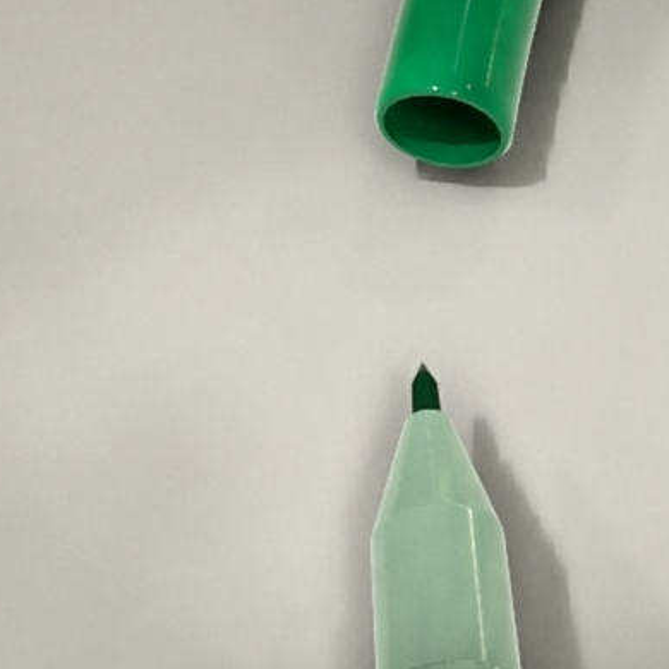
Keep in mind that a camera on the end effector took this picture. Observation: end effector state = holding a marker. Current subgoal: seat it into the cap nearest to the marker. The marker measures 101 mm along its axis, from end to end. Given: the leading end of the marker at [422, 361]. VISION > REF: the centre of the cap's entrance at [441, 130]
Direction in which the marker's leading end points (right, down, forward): [-0.06, -0.81, 0.59]
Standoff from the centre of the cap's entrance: 20.9 mm
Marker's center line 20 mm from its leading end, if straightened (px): [362, 648]
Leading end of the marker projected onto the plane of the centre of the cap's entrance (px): [476, 102]

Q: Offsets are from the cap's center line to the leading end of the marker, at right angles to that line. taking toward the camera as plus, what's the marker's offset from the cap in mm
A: +4.7 mm

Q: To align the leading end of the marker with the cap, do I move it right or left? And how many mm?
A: Left, 2.1 mm

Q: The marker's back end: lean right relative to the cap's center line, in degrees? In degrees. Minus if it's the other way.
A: 13

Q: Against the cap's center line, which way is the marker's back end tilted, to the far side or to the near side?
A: Near side

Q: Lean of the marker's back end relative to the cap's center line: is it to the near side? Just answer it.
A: Yes
